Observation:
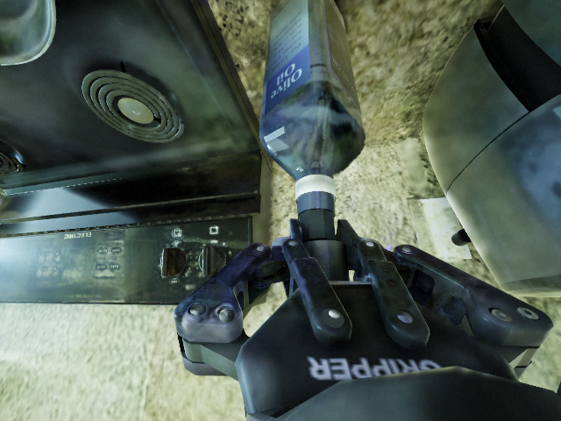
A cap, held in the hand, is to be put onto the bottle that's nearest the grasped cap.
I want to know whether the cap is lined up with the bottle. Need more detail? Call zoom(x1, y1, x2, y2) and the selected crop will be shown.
zoom(280, 210, 380, 310)
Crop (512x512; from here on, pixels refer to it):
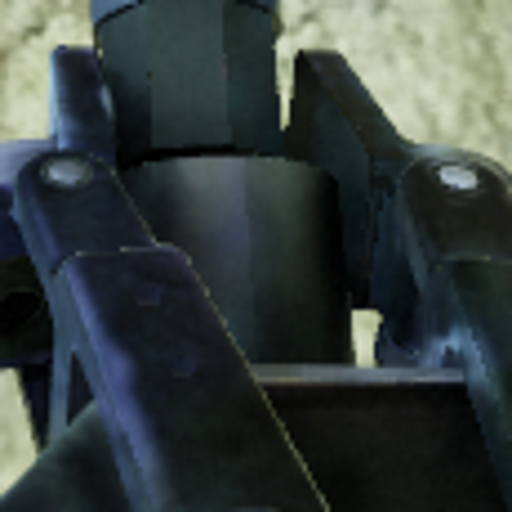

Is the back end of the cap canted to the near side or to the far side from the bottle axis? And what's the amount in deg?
0 degrees

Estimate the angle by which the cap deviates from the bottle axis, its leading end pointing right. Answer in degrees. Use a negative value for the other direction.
0

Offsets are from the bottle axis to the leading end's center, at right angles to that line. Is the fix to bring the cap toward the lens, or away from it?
Away from the lens, 3.4 mm.

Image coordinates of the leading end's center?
[217, 189]

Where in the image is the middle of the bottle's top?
[193, 172]

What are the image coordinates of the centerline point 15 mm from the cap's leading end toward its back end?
[223, 301]

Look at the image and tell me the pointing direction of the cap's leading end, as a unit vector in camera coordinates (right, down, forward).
[0.02, -0.91, 0.42]

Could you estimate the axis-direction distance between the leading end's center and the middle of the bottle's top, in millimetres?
3.5 mm

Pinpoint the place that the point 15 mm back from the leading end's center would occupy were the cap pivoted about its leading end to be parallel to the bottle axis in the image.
[224, 301]

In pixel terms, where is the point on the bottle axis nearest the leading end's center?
[194, 196]

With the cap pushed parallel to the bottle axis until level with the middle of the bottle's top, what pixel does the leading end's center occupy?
[215, 164]
